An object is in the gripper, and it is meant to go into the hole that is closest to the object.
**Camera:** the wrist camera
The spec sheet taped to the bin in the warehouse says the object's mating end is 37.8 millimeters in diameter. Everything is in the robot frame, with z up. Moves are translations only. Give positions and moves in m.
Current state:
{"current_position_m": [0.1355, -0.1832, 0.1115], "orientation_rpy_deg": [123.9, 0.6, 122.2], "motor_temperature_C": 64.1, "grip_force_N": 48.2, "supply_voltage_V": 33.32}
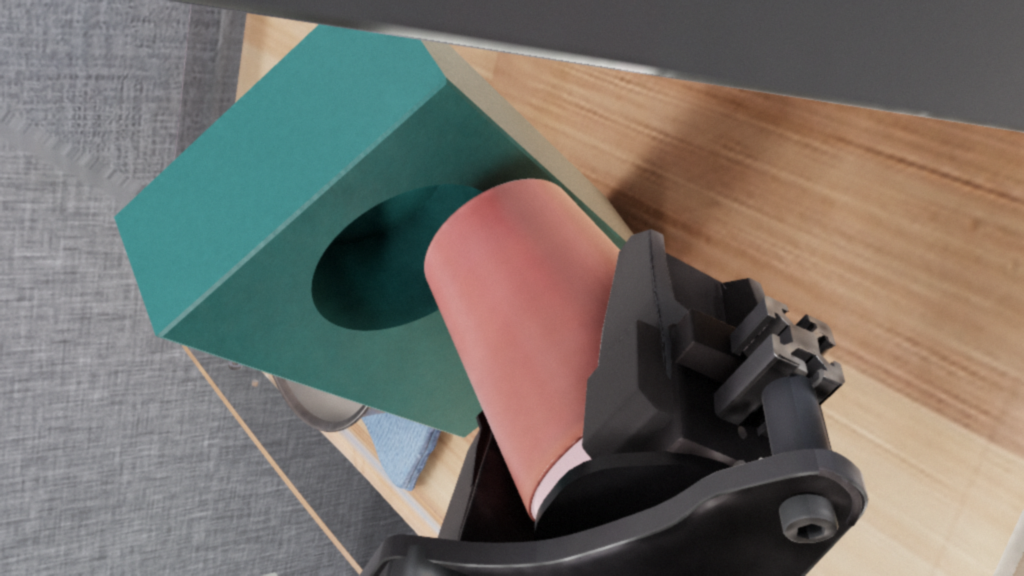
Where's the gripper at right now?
[0.1355, -0.1832, 0.1115]
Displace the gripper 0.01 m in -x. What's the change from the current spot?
[-0.0100, 0.0000, 0.0000]
